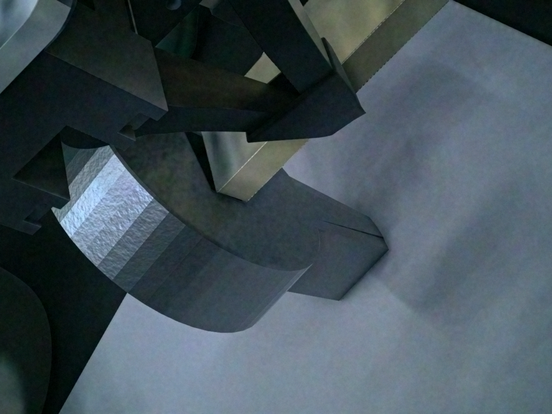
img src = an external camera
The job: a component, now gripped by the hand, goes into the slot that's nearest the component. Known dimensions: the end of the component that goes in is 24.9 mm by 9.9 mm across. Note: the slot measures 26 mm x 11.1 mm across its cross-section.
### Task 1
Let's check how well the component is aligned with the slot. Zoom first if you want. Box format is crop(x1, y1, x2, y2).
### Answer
crop(150, 0, 460, 310)
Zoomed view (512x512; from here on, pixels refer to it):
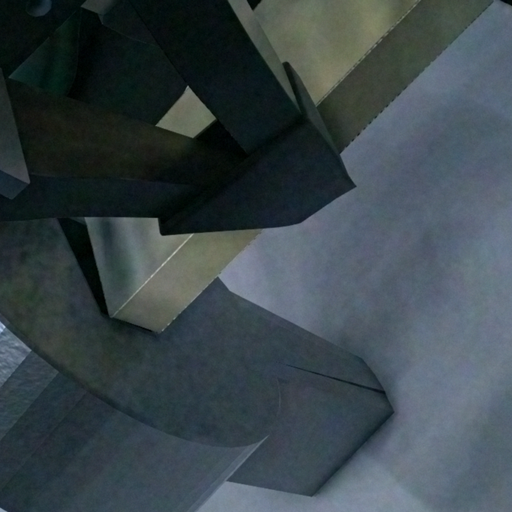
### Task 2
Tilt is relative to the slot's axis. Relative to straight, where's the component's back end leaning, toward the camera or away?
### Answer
It's leaning toward the camera.
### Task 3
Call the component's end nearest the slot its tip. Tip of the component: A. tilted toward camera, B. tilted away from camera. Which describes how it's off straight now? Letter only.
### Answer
B
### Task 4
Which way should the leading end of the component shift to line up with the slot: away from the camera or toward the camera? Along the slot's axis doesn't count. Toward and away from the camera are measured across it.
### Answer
away
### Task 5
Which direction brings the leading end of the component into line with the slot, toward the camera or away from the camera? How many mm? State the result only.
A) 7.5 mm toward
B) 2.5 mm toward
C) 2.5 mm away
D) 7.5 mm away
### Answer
C
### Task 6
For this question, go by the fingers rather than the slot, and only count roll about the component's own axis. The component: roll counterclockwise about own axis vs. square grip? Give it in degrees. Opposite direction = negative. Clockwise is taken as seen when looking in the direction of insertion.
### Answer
-2
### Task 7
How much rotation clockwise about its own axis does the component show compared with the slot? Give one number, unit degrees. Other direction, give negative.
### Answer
2
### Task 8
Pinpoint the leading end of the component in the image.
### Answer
[119, 272]
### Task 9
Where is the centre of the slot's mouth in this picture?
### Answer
[102, 271]
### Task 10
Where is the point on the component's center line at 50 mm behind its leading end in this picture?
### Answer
[315, 62]
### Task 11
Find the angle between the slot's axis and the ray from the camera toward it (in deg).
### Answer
67°
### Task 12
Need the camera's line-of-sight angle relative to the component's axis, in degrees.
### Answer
58°
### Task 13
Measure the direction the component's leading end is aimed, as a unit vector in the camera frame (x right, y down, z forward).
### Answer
[-0.61, 0.60, 0.52]
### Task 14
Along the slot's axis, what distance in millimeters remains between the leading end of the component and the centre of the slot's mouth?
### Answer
2.8 mm
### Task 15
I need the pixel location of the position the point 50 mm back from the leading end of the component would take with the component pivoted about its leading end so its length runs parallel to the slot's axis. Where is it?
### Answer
[315, 40]
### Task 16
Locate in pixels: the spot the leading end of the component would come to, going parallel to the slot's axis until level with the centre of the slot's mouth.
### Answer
[109, 284]
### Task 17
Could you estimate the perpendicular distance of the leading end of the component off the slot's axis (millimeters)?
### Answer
3.3 mm
